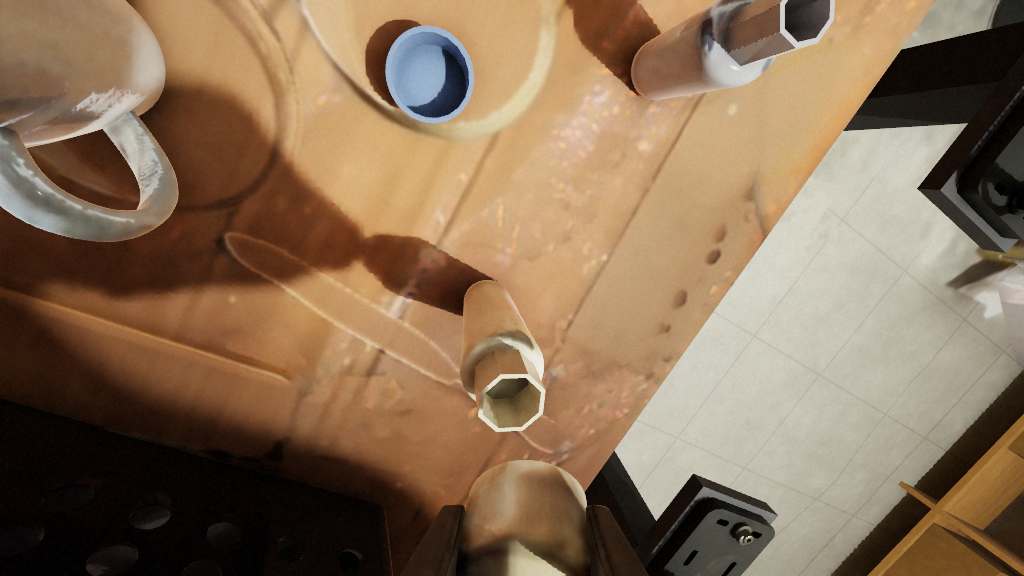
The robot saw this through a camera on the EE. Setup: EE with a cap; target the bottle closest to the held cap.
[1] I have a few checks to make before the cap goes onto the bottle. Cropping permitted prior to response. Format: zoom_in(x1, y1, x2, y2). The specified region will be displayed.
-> zoom_in(410, 276, 710, 576)
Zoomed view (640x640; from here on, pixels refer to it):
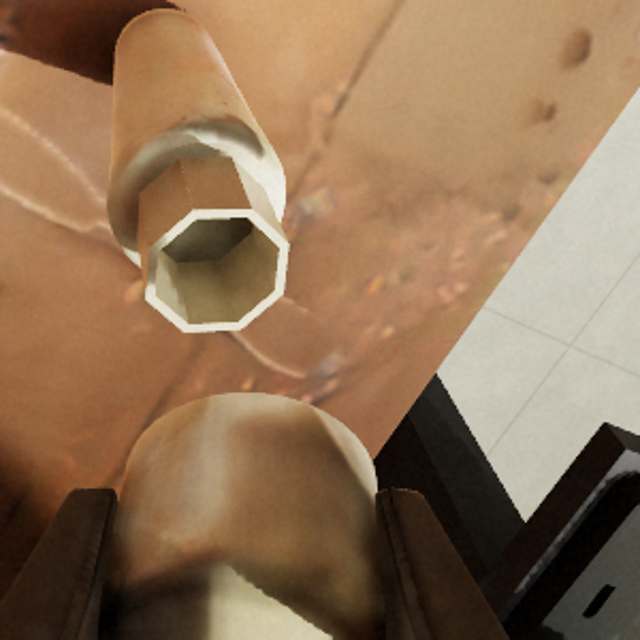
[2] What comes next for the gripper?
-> Tilt the cap's back end 15° right, pivoting on its leading end. Shift the cap 2.8 mm right and 2.9 mm closer to the camera. Then push it straight on.
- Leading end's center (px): (249, 478)
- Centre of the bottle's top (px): (217, 271)
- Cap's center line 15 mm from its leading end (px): (242, 616)
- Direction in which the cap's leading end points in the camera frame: [0.08, -0.37, 0.93]
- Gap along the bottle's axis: 33.8 mm
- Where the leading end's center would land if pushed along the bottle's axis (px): (203, 292)
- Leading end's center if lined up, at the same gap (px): (268, 452)
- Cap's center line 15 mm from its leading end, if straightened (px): (282, 609)
